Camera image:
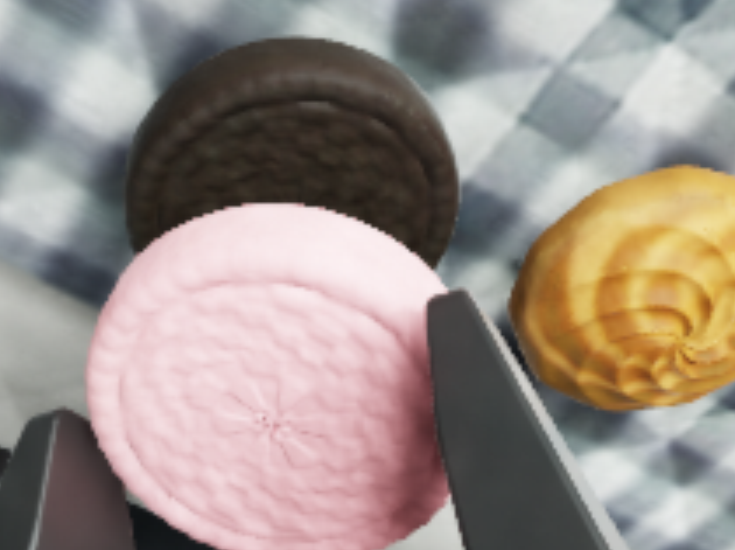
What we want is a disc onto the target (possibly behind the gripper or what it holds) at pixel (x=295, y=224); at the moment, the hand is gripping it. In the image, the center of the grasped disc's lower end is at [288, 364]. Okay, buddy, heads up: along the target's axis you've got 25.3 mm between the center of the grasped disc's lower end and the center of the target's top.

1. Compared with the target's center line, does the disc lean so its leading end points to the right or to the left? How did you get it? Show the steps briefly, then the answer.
Leading end at [288, 364]
10 mm back along its center line: [272, 424]
If it were straight, that would be at [297, 434]
The difference has a component of 23.1 px to the left
At about 10.23 px/mm, that's 23.1 / 10.23 = 2.3 mm
Its rear end leans asin(2.3 / 10) = 13° that way, so its leading end points to the right
=> right
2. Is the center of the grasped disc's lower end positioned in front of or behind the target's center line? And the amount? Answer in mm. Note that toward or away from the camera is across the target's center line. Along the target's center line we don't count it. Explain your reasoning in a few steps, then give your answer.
Leading end at [288, 364], target at [295, 224]
Gap along the axis ≈ 25.3 mm
Pushed straight on, it lands at [270, 224]
Its miss has a component of 3.2 px toward the viewer
Scale that way ≈ 6.61 px/mm
Offset = 3.2 / 6.61 = 0.5 mm
=> in front, 0.5 mm
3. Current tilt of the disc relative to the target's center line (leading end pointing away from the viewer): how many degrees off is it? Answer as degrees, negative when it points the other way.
9
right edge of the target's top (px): [461, 200]
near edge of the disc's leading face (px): [270, 198]
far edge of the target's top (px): [311, 347]
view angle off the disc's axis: 37°
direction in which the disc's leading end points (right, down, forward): [0.18, -0.49, 0.85]
